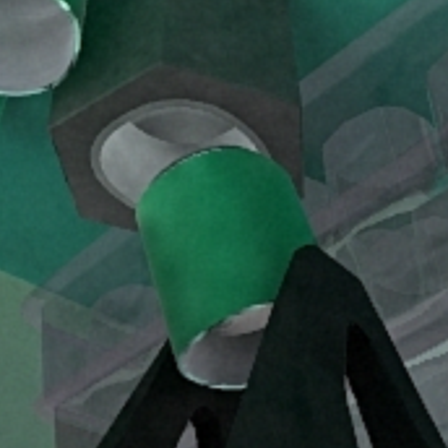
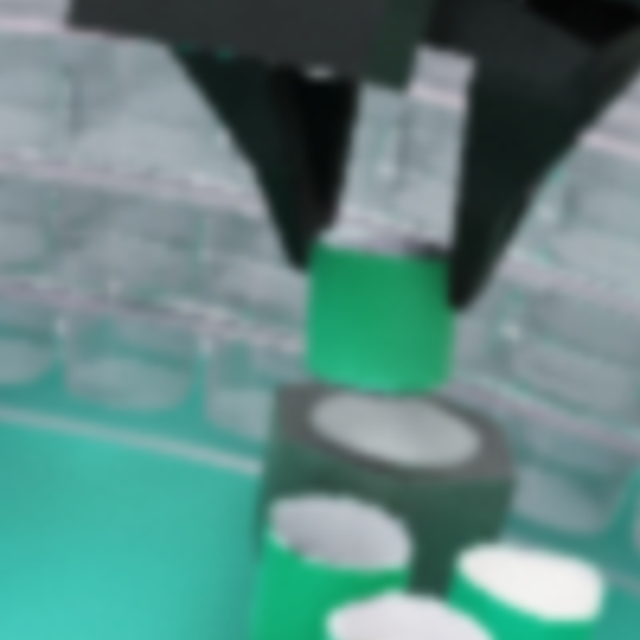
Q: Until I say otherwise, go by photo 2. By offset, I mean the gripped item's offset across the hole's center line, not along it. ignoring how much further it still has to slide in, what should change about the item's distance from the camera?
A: make it closer

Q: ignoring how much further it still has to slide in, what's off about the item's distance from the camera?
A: it's too far

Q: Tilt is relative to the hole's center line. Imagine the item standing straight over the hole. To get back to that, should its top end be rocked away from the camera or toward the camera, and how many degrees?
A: Toward the camera, 13 degrees.

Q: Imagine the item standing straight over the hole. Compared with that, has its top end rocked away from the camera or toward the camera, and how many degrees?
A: Away from the camera, 13 degrees.

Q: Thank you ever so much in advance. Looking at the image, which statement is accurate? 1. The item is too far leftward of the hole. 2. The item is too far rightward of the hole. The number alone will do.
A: 1

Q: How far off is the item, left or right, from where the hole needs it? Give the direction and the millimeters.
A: 5.5 mm left

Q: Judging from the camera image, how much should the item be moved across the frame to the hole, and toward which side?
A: 5.5 mm toward the right

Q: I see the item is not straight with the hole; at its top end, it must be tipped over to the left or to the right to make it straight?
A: It must be tipped to the right.
